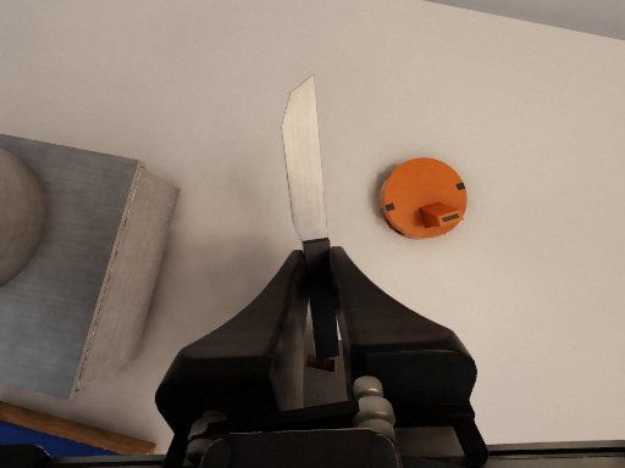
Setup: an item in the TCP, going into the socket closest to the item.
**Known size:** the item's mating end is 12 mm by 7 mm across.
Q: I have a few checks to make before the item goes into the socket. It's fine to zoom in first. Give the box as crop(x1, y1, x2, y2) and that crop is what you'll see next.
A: crop(250, 260, 390, 400)
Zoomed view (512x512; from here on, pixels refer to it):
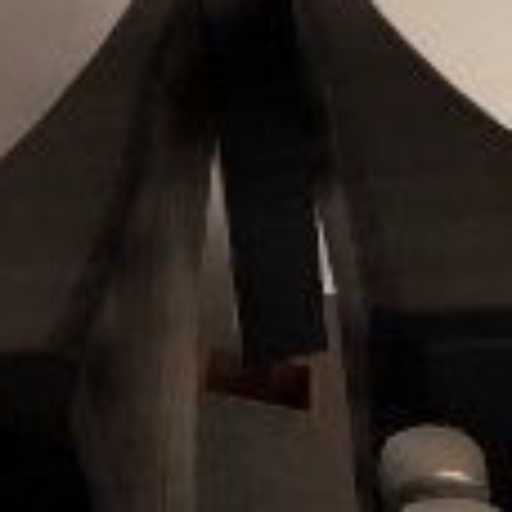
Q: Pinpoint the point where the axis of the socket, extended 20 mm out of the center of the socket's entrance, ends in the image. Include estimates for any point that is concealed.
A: (283, 249)
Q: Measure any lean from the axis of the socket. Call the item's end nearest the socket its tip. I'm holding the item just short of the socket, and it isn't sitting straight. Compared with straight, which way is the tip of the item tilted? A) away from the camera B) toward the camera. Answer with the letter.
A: A
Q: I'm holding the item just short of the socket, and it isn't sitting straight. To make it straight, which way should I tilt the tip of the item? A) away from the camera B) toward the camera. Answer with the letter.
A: B
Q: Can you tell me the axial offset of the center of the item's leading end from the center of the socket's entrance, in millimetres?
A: 6
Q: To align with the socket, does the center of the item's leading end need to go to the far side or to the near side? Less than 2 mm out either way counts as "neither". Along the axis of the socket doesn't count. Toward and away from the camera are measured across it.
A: neither
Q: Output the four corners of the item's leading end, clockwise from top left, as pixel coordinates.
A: (235, 333), (316, 317), (329, 352), (243, 369)
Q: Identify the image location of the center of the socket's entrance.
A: (258, 377)
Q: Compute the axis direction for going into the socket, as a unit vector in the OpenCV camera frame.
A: [-0.17, 0.98, 0.14]
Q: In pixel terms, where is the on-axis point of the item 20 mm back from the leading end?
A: (269, 220)
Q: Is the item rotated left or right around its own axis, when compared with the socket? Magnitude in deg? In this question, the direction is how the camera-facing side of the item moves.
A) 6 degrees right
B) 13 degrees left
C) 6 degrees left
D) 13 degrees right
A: D
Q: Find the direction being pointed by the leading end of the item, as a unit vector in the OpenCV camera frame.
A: [0.10, 0.96, 0.27]
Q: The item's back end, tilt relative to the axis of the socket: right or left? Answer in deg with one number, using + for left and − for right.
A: 14
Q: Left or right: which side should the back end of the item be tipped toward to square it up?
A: Right
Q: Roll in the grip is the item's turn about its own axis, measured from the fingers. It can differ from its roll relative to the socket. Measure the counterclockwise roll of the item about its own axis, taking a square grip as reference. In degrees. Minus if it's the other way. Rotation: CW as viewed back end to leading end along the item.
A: 11
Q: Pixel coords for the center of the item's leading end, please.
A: (281, 342)
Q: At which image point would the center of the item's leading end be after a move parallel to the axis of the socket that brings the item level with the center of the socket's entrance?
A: (273, 382)
